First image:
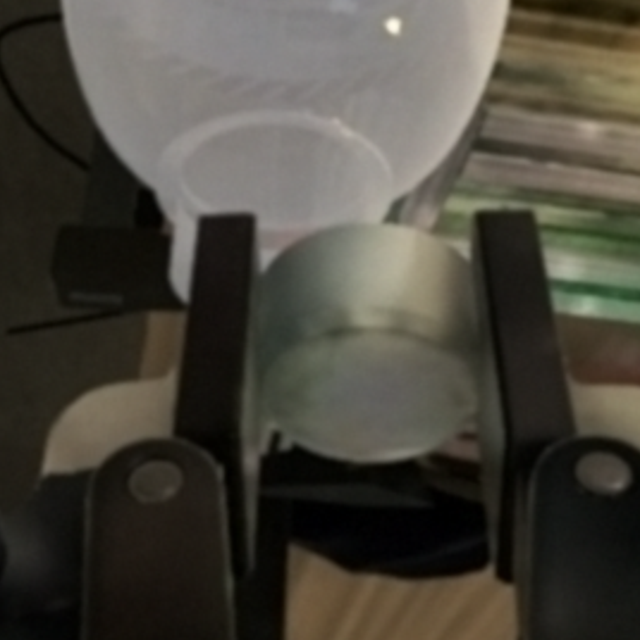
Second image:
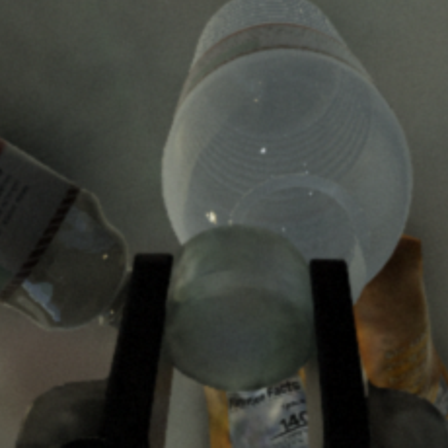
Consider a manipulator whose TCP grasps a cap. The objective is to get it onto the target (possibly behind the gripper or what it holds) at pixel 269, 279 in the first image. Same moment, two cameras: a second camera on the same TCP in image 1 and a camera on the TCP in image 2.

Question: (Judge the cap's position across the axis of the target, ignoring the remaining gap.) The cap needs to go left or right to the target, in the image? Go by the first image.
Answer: Left
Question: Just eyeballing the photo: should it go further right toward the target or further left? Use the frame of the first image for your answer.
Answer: It should go further left.
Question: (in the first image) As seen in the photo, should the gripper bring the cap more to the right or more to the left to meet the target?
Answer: It should bring it more to the left.
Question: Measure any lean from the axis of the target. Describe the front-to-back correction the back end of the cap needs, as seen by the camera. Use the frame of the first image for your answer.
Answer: Leaning away from the camera
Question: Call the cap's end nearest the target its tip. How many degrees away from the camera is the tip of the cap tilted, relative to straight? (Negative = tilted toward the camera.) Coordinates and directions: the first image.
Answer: 9.4°
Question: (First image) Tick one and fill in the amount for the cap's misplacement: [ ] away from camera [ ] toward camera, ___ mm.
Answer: Toward camera, 0.7 mm
